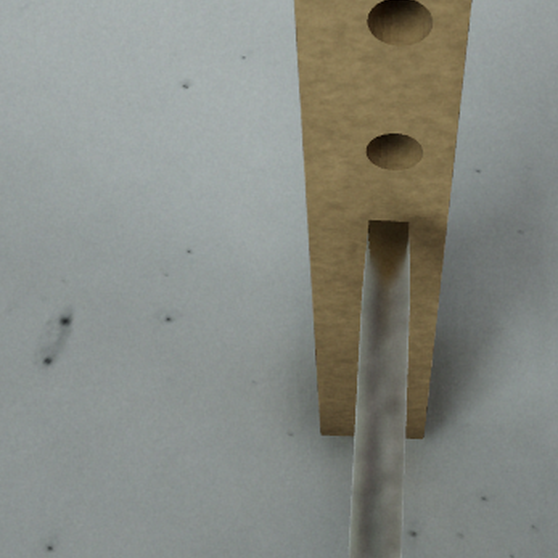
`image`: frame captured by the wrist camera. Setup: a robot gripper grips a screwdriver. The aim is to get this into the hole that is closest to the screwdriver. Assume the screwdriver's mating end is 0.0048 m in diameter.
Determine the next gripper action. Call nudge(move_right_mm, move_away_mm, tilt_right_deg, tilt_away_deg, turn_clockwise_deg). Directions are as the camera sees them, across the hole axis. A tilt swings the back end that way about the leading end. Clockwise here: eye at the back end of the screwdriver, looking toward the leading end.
nudge(0.3, -4.6, 0, 0, 0)
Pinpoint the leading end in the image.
(388, 222)
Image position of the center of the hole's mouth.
(394, 152)
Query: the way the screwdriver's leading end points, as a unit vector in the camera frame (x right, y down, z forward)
[0.03, -0.89, 0.46]
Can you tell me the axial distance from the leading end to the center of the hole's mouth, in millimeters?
5.4 mm
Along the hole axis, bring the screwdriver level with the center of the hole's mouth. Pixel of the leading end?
(390, 180)
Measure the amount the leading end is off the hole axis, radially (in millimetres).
4.6 mm
